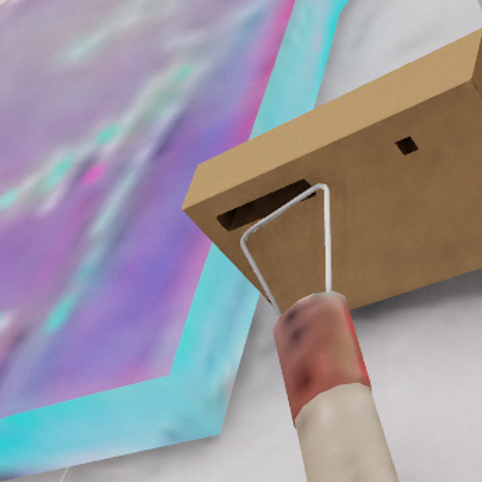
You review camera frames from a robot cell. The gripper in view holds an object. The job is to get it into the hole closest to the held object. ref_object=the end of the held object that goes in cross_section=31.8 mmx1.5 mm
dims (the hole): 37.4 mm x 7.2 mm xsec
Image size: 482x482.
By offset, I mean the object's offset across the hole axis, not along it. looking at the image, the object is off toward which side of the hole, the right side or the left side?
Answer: the right side

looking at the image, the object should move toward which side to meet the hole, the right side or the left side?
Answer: the left side

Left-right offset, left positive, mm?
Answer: -5 mm

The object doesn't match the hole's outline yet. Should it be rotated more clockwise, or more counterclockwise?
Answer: It should be rotated more counterclockwise.

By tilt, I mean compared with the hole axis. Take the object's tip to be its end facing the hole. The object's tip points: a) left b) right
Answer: a

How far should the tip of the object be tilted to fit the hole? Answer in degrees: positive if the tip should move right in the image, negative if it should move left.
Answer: +18°

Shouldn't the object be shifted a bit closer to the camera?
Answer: No

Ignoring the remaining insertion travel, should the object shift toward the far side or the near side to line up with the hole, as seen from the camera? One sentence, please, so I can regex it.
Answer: It should shift toward the far side.

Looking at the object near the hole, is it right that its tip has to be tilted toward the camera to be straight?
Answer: Yes

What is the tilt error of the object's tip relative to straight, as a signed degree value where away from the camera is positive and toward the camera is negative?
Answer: +17°

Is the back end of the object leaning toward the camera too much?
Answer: Yes
